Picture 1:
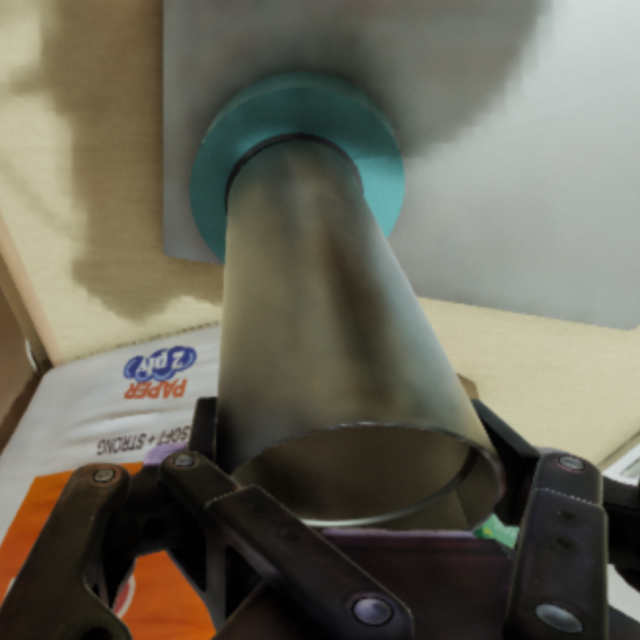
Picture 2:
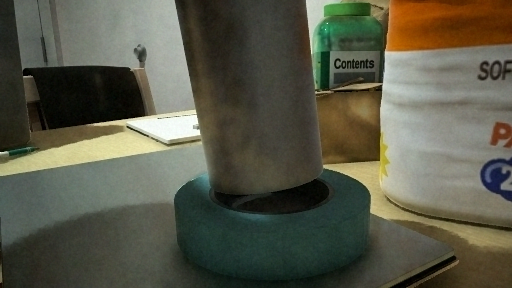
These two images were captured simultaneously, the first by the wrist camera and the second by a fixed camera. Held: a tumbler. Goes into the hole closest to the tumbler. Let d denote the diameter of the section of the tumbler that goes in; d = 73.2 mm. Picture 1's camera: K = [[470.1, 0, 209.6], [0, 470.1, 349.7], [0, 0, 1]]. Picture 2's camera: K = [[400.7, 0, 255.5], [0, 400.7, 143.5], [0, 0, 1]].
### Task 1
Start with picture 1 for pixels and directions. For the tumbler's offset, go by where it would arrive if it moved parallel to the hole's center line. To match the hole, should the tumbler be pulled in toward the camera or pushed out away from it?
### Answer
Pushed out
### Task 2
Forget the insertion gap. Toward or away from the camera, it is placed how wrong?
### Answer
Too much toward the camera
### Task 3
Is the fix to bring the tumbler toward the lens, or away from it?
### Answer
Away from the lens, 4.3 mm.
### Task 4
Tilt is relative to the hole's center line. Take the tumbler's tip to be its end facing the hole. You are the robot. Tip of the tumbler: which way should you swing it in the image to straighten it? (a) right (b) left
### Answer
a
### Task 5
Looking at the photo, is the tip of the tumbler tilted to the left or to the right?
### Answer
To the left.
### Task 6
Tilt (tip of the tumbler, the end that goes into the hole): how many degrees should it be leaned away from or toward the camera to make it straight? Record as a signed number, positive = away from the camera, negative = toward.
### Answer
-3°
